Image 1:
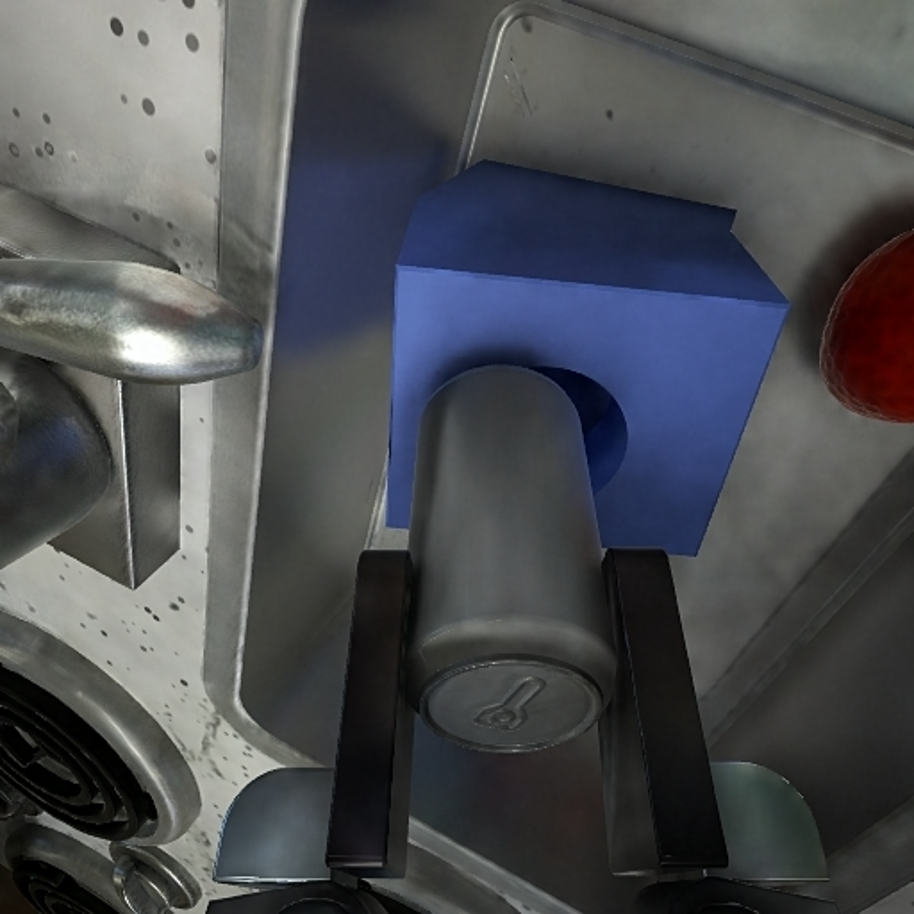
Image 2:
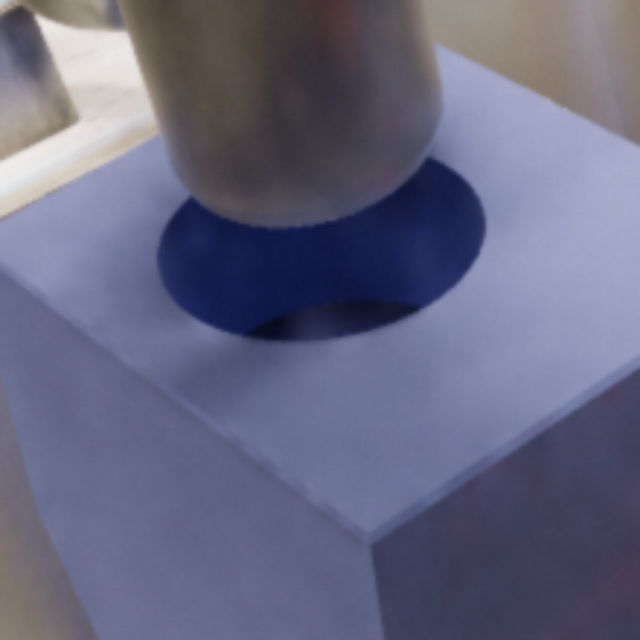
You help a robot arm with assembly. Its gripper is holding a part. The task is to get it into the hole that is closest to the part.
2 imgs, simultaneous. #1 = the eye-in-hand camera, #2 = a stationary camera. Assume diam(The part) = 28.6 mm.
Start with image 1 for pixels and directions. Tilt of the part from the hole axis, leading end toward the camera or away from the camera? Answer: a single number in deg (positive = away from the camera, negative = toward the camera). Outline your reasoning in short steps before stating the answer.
Leading end at (498, 426)
50 mm back along its center line: (508, 678)
If it were straight, that would be at (499, 647)
The difference has a component of 35.0 px away from the camera
At about 5.26 px/mm, that's 35.0 / 5.26 = 6.7 mm
Its rear end leans asin(6.7 / 50) = 8° that way, so its leading end points toward the camera
=> -8

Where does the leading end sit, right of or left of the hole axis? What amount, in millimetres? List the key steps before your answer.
Leading end at (498, 426), hole at (539, 443)
Gap along the axis ≈ 5.0 mm
Pushed straight in, it lands at (498, 411)
Its miss has a component of 39.1 px left
Scale that way ≈ 5.38 px/mm
Offset = 39.1 / 5.38 = 7.3 mm
=> Left, 7.3 mm

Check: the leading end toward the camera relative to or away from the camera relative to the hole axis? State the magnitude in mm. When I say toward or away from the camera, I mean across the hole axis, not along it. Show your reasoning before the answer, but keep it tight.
Image 1: leading end at (498, 426), hole at (539, 443)
Image 2: leading end at (308, 136), hole at (319, 237)
Let g be the gap along the axis, d the offset away from image 1's camera, and s the offset to the right in image 1
s ≈ -7.3 mm
In image 1 it looks -3.8 mm out along the axis: 0.56 g + 0.83 d + 0.04 s = -3.8
In image 2 it looks 10.2 mm out along the axis: 0.81 g - 0.41 d - 0.42 s = 10.2
Solving: g = 5.0 mm, d = -7.6 mm
=> Toward, 7.6 mm

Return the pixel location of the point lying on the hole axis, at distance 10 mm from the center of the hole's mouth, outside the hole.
(542, 475)

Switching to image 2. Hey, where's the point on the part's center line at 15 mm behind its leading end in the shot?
(278, 20)

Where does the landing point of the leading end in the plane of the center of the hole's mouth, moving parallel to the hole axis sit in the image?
(314, 177)

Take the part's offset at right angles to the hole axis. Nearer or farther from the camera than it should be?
farther

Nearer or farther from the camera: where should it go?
nearer
